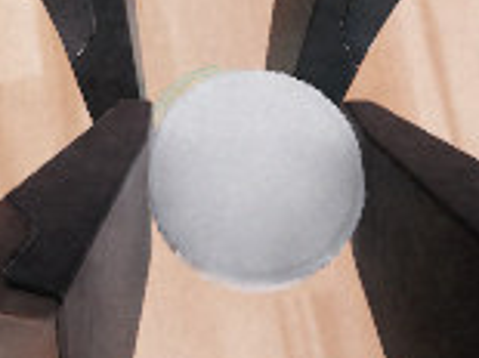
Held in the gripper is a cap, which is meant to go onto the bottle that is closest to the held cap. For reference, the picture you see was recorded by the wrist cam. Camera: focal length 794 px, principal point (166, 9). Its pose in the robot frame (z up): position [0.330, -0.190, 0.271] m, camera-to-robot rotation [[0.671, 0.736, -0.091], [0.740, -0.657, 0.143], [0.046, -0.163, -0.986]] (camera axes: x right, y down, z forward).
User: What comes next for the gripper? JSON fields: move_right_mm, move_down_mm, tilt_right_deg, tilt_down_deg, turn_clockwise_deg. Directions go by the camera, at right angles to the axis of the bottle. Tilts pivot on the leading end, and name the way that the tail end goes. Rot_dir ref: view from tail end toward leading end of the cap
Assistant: {"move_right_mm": -1.2, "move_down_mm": -4.0, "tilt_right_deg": 4, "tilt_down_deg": 16, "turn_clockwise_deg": 0}
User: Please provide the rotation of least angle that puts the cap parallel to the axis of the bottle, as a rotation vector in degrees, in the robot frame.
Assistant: [8, 15, 0]
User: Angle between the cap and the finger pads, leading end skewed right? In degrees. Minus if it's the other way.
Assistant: 0
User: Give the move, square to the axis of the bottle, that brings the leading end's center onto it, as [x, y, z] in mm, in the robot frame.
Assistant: [-3.8, 1.8, 0.0]
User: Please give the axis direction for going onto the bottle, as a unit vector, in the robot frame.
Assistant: [0.00, 0.00, -1.00]
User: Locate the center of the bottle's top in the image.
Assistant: (233, 150)
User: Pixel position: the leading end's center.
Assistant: (251, 183)
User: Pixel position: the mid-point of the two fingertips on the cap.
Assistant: (244, 140)
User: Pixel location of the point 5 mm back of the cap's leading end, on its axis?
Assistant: (254, 173)
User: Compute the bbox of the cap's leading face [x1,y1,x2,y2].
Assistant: [147, 85, 357, 293]
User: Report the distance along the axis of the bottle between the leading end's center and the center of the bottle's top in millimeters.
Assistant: Can't tell exactly from nearly end-on: probably 4 to 16 mm. A side view would help.
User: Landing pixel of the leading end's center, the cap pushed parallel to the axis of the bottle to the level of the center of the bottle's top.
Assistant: (242, 180)
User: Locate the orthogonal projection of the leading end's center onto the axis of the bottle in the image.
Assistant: (241, 151)
